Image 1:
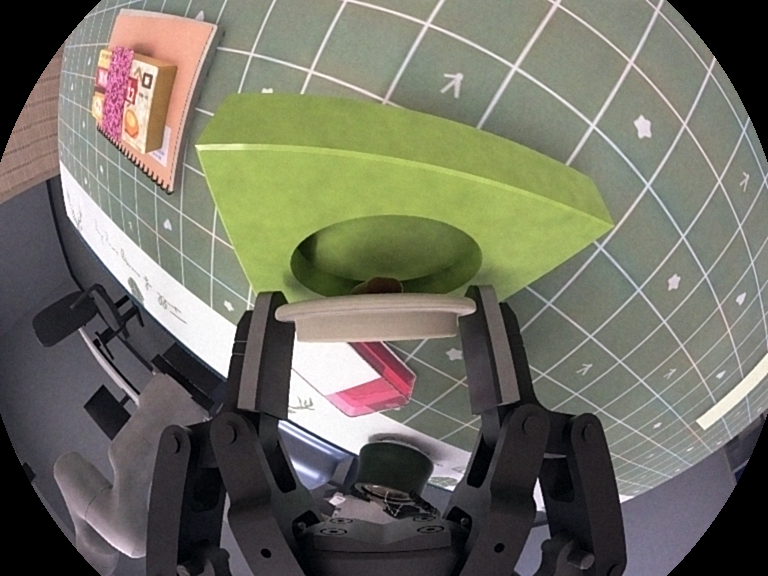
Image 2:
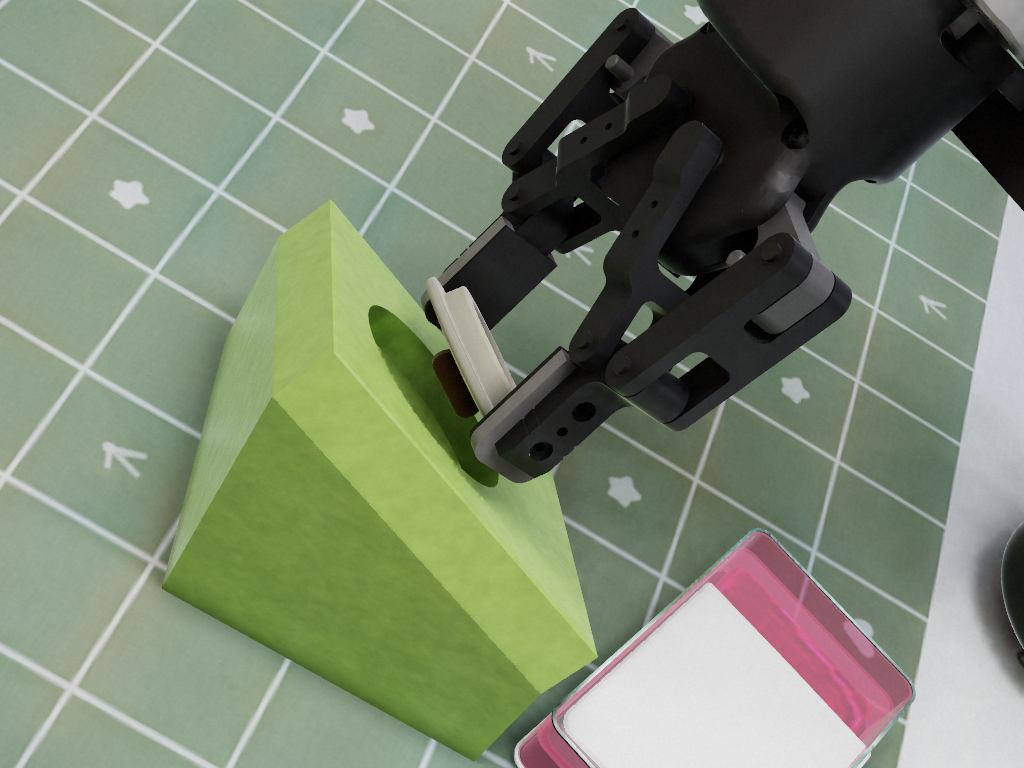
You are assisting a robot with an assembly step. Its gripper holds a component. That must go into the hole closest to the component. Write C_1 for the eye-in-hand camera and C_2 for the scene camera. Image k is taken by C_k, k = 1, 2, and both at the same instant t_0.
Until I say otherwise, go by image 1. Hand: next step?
Swing the component's rear end 12° nearer to the camera, pivoting on its leading end. Move the component 0.0040 m to the right and 0.0030 m further from the camera. Then push it straight in.
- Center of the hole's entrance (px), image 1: (386, 273)
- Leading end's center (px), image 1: (374, 282)
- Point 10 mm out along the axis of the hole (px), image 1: (387, 302)
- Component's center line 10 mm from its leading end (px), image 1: (375, 314)
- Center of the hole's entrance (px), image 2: (434, 395)
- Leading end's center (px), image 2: (443, 389)
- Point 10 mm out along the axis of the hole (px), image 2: (462, 376)
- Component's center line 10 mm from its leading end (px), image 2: (475, 374)
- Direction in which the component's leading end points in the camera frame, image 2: [-0.90, 0.43, 0.04]
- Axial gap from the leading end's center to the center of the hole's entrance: 0.0043 m
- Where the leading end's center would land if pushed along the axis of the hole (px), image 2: (431, 398)
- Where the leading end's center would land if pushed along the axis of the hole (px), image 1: (374, 269)
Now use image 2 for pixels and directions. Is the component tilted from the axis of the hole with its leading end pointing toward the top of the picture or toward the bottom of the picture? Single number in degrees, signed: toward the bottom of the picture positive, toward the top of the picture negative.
-9
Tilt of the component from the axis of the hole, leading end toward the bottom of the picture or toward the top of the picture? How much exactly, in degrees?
9° up
